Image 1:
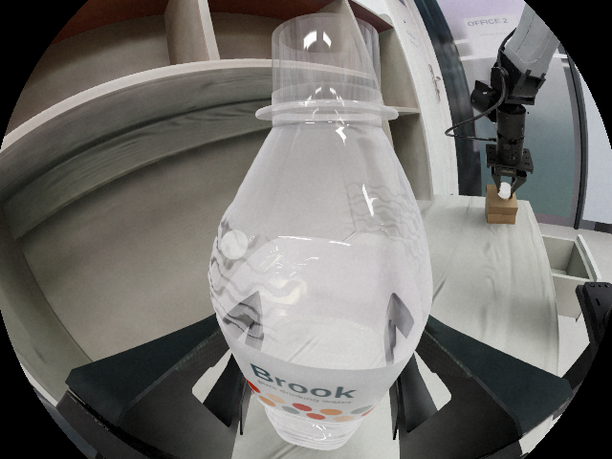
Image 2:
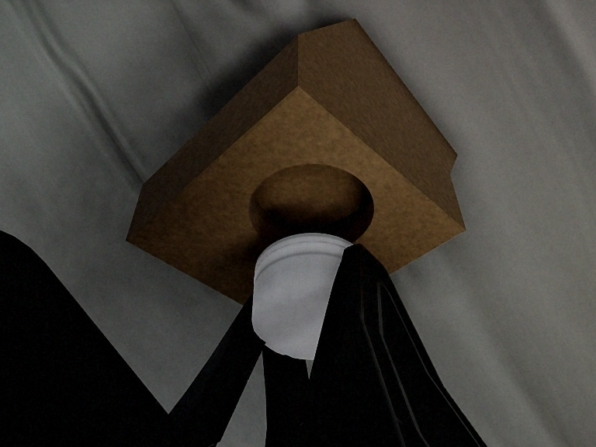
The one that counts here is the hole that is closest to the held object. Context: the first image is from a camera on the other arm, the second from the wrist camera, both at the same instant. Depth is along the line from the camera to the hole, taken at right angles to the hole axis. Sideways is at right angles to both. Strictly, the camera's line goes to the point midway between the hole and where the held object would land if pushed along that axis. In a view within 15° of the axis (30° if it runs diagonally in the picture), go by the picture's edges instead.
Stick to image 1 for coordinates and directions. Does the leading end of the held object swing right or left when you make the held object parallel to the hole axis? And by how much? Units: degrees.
0°
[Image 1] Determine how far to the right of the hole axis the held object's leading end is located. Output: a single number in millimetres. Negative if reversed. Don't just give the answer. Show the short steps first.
Leading end at (503, 193), hole at (505, 194)
Gap along the axis ≈ 12.2 mm
Pushed straight in, it lands at (503, 197)
Its miss has a component of 2.1 px left
Scale that way ≈ 0.39 px/mm
Offset = 2.1 / 0.39 = 5.4 mm
So: -5.4
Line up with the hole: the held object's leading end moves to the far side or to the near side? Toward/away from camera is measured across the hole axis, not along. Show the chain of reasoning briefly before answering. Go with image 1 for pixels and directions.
Image 1: leading end at (503, 193), hole at (505, 194)
Image 2: leading end at (311, 271), hole at (311, 212)
Let g be the gap along the axis, d the offset away from image 1's camera, and s the offset to the right in image 1
s ≈ -5.3 mm
In image 1 it looks 1.4 mm out along the axis: 0.72 g + 0.7 d = 1.4
In image 2 it looks 16.8 mm out along the axis: 0.7 g - 0.65 d - 0.31 s = 16.8
Solving: g = 12.0 mm, d = -10.4 mm
So: Far side
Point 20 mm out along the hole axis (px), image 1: (506, 188)
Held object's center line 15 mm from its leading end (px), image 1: (504, 188)
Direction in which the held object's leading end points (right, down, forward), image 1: [0.49, 0.58, 0.65]
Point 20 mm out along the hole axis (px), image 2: (312, 265)
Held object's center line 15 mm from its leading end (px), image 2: (312, 314)
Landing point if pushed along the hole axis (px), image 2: (310, 240)
